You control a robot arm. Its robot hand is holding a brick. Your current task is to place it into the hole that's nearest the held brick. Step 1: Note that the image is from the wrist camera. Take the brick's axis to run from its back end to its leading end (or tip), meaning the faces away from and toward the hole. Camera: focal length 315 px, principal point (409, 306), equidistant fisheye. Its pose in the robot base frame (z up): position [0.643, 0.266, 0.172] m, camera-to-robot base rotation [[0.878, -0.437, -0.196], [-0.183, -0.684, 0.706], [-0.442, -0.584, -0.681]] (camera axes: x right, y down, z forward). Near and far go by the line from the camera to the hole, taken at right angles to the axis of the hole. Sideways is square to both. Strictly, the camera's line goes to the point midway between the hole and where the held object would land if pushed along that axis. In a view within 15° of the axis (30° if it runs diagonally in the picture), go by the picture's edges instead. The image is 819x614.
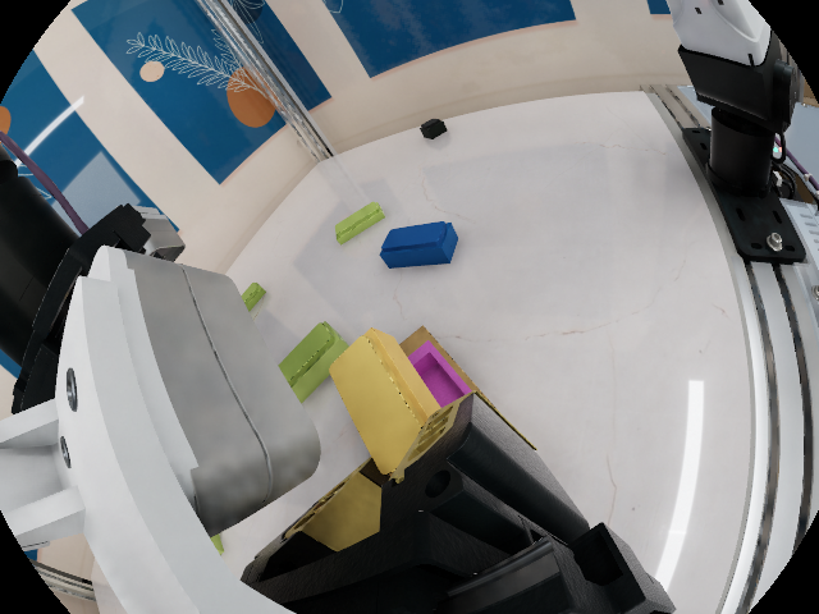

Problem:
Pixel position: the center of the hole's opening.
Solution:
(435, 408)
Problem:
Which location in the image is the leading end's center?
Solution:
(401, 405)
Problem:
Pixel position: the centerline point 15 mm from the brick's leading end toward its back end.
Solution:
(384, 403)
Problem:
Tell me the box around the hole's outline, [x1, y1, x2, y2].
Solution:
[385, 351, 496, 474]
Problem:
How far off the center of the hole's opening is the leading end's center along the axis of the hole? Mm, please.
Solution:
26.3 mm
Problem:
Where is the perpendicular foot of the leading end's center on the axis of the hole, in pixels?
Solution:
(414, 390)
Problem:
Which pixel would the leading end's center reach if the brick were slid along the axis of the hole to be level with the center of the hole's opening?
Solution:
(424, 421)
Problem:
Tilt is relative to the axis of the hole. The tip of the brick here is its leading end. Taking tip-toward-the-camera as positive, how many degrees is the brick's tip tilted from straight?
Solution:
-8 degrees
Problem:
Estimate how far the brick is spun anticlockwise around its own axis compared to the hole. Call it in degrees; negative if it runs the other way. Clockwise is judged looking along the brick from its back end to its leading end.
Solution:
-5
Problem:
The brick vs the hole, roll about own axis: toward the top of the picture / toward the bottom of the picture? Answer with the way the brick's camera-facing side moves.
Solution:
down
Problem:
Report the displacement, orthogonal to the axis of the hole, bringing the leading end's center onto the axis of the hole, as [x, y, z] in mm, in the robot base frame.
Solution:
[7.9, 5.4, 0.0]
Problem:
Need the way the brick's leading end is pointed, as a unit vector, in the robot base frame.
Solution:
[0.14, 0.26, -0.95]
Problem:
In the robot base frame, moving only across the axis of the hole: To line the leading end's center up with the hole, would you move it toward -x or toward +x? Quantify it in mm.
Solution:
7.9 mm +x
